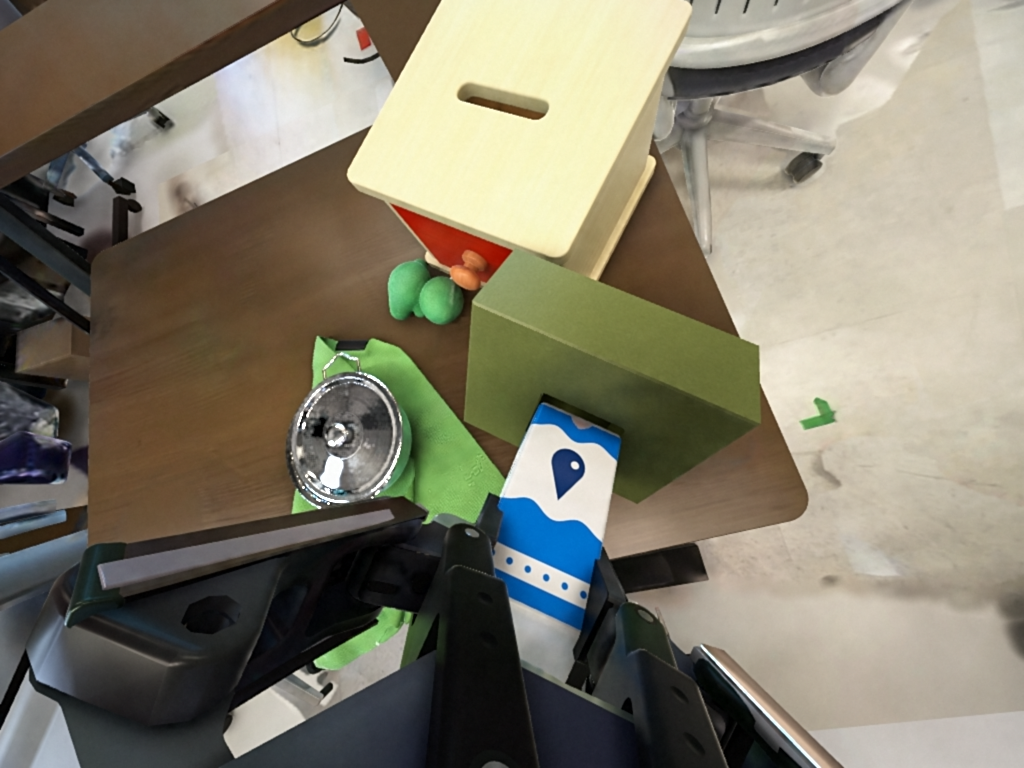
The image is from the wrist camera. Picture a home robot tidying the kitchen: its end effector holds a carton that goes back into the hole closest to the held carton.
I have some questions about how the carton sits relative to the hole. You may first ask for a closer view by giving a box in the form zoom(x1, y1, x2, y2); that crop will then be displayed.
zoom(340, 360, 690, 710)
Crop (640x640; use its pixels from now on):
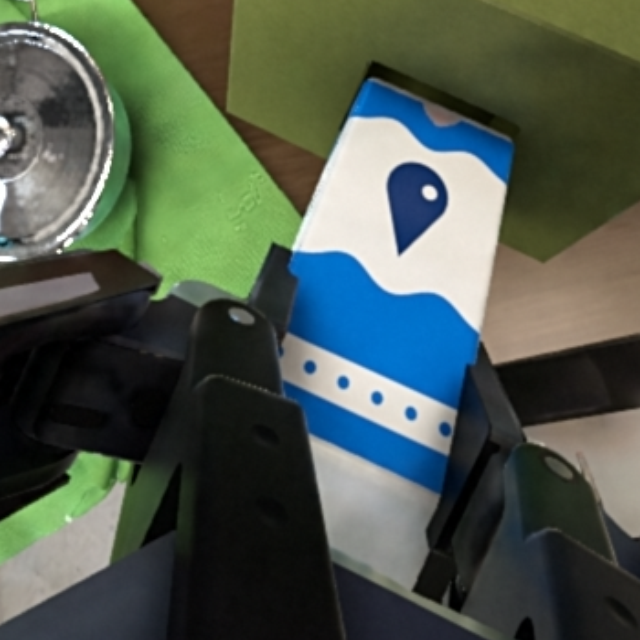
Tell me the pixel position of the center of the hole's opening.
(420, 130)
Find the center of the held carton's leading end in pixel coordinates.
(416, 139)
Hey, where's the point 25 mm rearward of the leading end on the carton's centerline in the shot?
(390, 221)
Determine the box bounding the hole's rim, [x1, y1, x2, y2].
[338, 56, 523, 192]
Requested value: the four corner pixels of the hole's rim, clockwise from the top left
(367, 56), (523, 127), (465, 192), (338, 132)
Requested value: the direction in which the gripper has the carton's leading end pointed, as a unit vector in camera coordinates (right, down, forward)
[0.35, -0.69, 0.64]
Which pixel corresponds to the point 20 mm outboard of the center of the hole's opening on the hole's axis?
(395, 194)
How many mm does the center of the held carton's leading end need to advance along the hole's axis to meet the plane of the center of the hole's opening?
2 mm
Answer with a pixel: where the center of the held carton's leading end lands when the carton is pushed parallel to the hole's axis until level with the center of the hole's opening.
(418, 133)
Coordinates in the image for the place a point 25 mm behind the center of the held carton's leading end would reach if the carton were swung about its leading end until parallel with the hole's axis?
(384, 222)
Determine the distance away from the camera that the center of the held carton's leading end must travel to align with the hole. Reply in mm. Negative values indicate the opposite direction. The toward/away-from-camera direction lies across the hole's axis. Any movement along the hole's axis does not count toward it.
-2
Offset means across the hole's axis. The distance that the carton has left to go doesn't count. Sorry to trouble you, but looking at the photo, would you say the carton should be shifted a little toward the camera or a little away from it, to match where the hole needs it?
toward
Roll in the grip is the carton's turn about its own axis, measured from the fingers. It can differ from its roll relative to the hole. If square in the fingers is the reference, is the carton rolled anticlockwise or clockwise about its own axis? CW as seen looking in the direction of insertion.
Anticlockwise
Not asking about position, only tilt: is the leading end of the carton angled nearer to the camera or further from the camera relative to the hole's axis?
Further
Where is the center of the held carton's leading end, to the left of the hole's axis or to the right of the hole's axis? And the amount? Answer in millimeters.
0 mm
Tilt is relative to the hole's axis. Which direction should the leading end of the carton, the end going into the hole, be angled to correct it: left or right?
right
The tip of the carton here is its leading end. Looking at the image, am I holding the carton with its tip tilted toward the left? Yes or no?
Yes
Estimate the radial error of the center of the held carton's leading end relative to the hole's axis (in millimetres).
2
